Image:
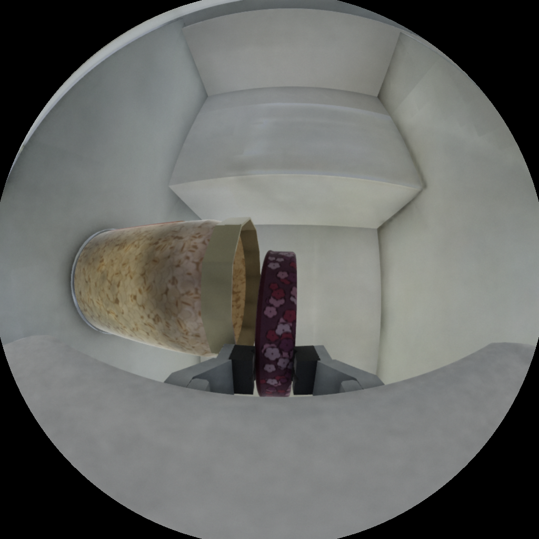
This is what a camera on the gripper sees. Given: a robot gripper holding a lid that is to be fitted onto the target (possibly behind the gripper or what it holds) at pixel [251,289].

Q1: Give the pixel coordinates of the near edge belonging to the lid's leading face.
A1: [254, 332]
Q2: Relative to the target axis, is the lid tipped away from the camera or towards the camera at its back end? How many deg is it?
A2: 0.3° towards
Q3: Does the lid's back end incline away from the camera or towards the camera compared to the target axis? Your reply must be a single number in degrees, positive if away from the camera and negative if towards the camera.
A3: -0.3
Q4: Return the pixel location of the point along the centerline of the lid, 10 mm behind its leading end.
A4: [280, 324]
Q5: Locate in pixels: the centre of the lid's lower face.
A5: [266, 323]
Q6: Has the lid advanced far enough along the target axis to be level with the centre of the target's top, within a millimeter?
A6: No
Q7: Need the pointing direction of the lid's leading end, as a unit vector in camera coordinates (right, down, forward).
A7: [-0.99, -0.03, 0.10]
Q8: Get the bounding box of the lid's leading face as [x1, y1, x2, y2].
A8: [253, 249, 273, 397]
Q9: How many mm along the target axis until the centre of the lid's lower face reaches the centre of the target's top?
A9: 10 mm
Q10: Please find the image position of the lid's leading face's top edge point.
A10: [270, 253]
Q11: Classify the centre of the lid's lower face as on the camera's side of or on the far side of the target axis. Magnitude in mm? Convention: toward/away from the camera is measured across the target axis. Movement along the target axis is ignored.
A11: Can't tell exactly from this view: somewhere between 0 mm and 14 mm to the far side. A closer look or another angle would help.
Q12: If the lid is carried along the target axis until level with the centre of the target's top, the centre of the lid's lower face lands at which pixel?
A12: [252, 323]
